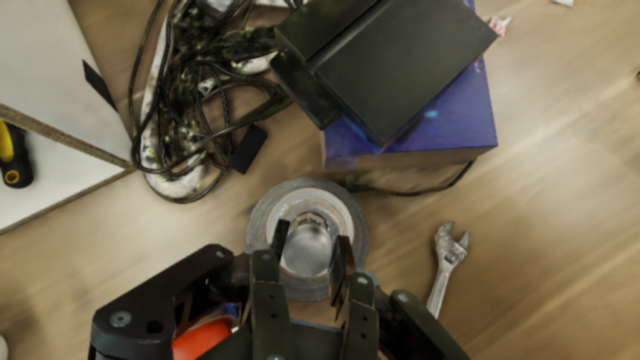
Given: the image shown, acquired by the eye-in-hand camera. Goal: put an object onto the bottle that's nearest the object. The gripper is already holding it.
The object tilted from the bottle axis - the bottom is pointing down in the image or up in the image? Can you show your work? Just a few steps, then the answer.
Bottom at (308, 245)
10 mm back along its center line: (308, 254)
If it were straight, that would be at (308, 245)
The difference has a component of 8.4 px down in the image
At about 1.89 px/mm, that's 8.4 / 1.89 = 4.4 mm
Its top leans asin(4.4 / 10) = 26° that way, so its bottom points up in the image
Final answer: Up
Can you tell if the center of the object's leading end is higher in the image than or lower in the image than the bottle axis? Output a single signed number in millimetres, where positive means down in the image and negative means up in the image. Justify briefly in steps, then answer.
Bottom at (308, 245), bottle at (308, 231)
Gap along the axis ≈ 10.4 mm
Pushed straight on, it lands at (308, 245)
Its miss has a component of 14.3 px down in the image
Scale that way ≈ 1.69 px/mm
Offset = 14.3 / 1.69 = 8.5 mm
Final answer: 8.5
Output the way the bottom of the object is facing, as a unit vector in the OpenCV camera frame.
[-0.03, -0.27, 0.96]
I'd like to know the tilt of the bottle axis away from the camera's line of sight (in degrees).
2
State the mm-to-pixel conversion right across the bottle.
1.7
